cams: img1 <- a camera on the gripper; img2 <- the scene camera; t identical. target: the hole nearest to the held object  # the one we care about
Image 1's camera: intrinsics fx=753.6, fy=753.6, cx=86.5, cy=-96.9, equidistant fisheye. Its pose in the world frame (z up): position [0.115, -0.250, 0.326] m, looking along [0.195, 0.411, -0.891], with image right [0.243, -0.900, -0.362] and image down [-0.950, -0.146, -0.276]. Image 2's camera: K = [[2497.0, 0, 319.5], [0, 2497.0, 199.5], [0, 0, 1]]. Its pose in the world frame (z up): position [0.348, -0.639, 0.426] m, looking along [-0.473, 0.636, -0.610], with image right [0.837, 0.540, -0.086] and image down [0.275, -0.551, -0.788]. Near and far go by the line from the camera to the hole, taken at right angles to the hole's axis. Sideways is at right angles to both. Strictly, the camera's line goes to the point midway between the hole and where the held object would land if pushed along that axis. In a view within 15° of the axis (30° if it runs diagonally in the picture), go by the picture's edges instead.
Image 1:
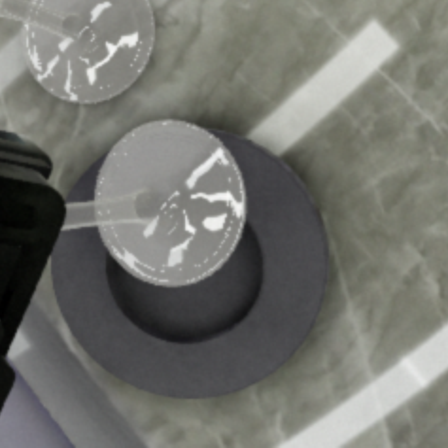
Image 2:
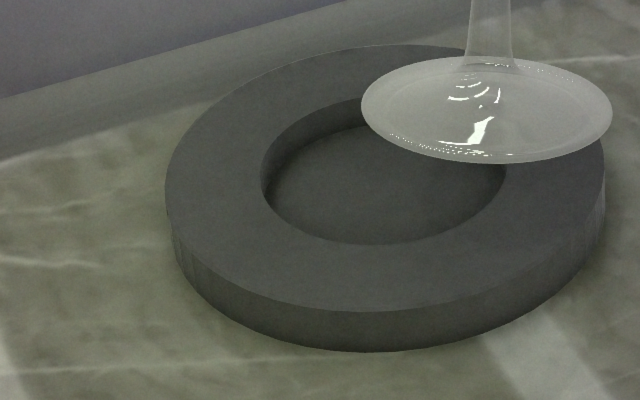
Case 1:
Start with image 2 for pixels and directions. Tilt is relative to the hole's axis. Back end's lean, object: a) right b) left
a
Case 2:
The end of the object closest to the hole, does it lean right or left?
It leans left.
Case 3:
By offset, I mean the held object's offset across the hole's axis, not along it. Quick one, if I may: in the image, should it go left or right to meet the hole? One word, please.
left
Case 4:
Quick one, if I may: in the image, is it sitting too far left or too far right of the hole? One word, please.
right
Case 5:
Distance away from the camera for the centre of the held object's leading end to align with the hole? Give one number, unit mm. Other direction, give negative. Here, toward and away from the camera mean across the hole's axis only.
9.4
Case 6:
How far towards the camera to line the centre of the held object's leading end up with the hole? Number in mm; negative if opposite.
-9.4
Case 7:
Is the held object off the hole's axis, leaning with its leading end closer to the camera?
yes
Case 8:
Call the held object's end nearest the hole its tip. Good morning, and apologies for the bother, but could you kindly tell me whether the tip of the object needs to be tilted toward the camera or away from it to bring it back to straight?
Away
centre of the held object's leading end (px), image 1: (168, 203)
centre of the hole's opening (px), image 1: (182, 267)
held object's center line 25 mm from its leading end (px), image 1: (135, 207)
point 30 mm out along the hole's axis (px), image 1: (163, 281)
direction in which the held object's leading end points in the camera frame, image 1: [0.56, 0.27, 0.78]
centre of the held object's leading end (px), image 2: (486, 112)
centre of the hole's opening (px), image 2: (383, 167)
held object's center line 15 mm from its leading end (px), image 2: (488, 60)
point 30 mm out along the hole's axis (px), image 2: (375, 77)
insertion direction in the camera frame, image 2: [0.09, 0.79, 0.61]
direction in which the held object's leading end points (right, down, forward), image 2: [-0.01, 0.90, 0.44]
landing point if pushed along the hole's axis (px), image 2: (490, 180)
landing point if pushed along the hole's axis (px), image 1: (182, 198)
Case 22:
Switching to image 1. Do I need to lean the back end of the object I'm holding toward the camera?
Yes.
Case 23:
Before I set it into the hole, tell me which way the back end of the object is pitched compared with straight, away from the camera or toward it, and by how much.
Away from the camera by 11°
